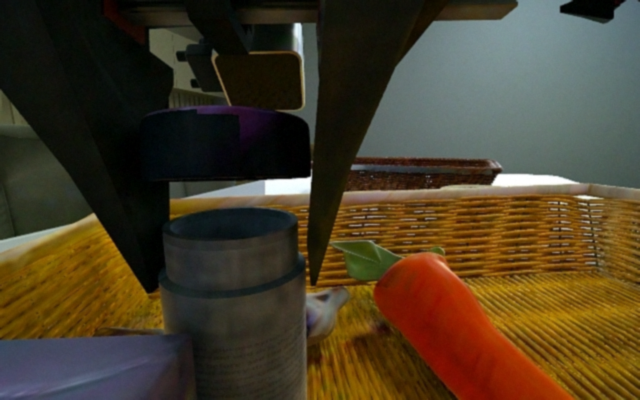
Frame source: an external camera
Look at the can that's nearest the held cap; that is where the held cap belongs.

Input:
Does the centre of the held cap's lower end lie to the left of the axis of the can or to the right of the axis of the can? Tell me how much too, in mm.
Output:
0 mm
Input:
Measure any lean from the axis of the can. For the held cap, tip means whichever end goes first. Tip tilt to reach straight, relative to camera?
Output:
8° away from the camera.
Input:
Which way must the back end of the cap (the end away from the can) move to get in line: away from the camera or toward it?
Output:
Toward it
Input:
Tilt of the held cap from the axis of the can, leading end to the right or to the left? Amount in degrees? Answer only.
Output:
Left, 1 degree
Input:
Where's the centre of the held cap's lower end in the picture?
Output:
(232, 179)
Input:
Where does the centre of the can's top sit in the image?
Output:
(233, 220)
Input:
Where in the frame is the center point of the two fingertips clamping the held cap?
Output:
(235, 286)
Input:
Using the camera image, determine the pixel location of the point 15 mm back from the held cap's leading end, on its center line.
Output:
(230, 131)
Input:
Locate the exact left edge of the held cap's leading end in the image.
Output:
(144, 181)
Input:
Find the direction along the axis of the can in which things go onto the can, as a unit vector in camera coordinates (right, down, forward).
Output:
[0.00, 0.98, 0.19]
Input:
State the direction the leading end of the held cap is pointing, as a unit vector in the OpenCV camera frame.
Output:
[0.03, 1.00, 0.05]
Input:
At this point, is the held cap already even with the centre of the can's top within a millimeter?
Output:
No
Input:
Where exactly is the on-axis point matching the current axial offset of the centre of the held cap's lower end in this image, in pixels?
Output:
(231, 180)
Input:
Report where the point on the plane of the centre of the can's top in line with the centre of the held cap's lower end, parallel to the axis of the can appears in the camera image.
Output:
(234, 217)
